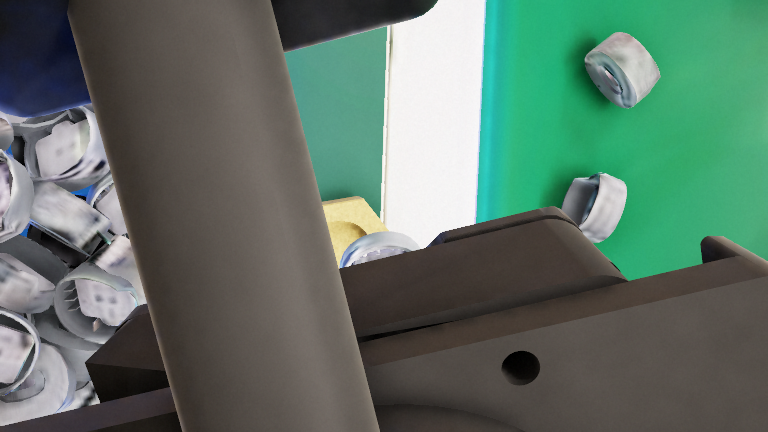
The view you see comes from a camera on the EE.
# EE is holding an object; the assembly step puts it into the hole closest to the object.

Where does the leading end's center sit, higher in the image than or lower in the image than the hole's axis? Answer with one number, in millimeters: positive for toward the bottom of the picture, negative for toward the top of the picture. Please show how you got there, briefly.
Leading end at (384, 279), hole at (337, 265)
Gap along the axis ≈ 62.3 mm
Pushed straight in, it lands at (353, 246)
Its miss has a component of 18.5 px toward the top of the picture
Scale that way ≈ 2.63 px/mm
Offset = 18.5 / 2.63 = 7.0 mm
=> -7.0

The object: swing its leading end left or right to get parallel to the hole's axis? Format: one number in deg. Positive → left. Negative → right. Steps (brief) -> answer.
Leading end at (384, 279)
10 mm back along its center line: (387, 292)
If it were straight, that would be at (392, 286)
The difference has a component of 4.7 px left
At about 3.71 px/mm, that's 4.7 / 3.71 = 1.3 mm
Its back end leans asin(1.3 / 10) = 7° that way, so its leading end points right
=> 7

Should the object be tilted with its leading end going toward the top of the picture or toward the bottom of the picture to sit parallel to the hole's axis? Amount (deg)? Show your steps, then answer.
Leading end at (384, 279)
10 mm back along its center line: (387, 292)
If it were straight, that would be at (392, 286)
The difference has a component of 5.9 px toward the bottom of the picture
At about 3.72 px/mm, that's 5.9 / 3.72 = 1.6 mm
Its back end leans asin(1.6 / 10) = 9° that way, so its leading end points toward the top of the picture
=> down, 9 degrees

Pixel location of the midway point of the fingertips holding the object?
(386, 284)

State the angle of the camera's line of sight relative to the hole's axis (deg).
12 degrees

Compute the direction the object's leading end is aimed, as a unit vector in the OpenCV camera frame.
[-0.06, -0.26, 0.96]

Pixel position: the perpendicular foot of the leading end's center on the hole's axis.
(363, 304)
